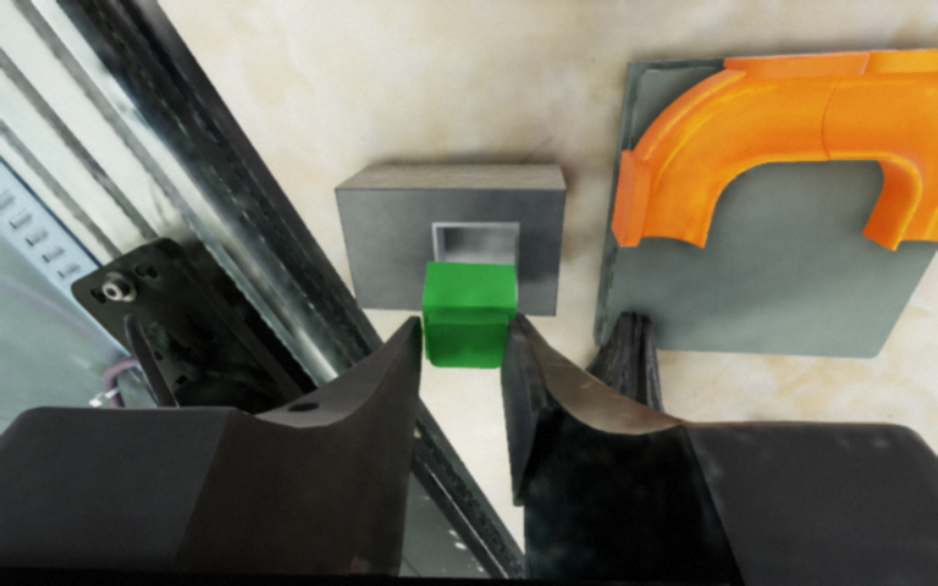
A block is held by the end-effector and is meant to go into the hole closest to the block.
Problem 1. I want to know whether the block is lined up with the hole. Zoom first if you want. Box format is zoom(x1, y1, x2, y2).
zoom(370, 210, 560, 400)
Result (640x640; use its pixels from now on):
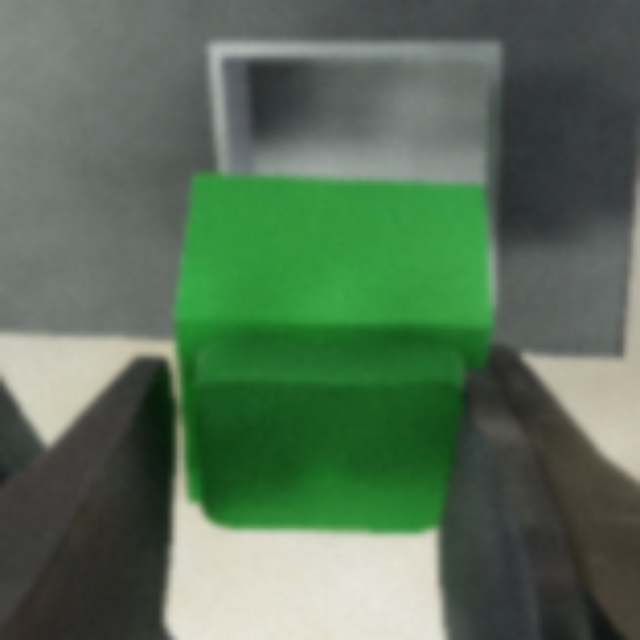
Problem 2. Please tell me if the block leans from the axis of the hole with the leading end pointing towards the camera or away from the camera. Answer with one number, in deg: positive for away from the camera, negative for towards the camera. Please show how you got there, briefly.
If it were straight, the block would be seen about 31° from end-on
It's seen about 48° from end-on
Its tail end leans 48 - 31 = 17° away from the camera, so its leading end points towards the camera
=> -17
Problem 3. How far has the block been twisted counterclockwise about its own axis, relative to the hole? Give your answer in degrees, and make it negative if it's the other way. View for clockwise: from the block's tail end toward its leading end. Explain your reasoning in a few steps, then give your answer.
Across its leading end, its midline runs from (198, 272) to (466, 281)
Matched to the hole, that would run from (199, 281) to (467, 272)
So it's rolled about 6° clockwise
=> -6
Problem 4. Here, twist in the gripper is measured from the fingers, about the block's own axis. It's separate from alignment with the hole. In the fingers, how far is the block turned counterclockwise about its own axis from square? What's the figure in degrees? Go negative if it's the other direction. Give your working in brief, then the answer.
Across its leading end, its midline runs from (198, 272) to (466, 281)
Square in the fingers, that would run from (198, 277) to (466, 276)
So it's rolled about 3° clockwise
=> -3
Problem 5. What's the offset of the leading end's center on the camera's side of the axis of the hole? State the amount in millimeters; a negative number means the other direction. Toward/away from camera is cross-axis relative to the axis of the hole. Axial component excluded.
-3.0
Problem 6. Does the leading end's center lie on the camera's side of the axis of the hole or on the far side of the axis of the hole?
far side
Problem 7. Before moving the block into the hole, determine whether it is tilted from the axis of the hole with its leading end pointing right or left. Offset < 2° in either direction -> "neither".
left
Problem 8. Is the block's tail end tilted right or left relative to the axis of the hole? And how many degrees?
right, 10°
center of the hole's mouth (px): (356, 184)
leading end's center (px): (332, 277)
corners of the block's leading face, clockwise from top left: (193, 167), (484, 177), (451, 370), (202, 362)
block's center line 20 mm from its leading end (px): (331, 426)
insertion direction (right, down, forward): [0.13, -0.49, 0.86]
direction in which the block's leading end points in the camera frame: [0.01, -0.75, 0.66]
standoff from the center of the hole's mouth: 17.3 mm
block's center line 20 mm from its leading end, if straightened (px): (306, 378)
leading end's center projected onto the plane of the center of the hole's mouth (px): (350, 206)
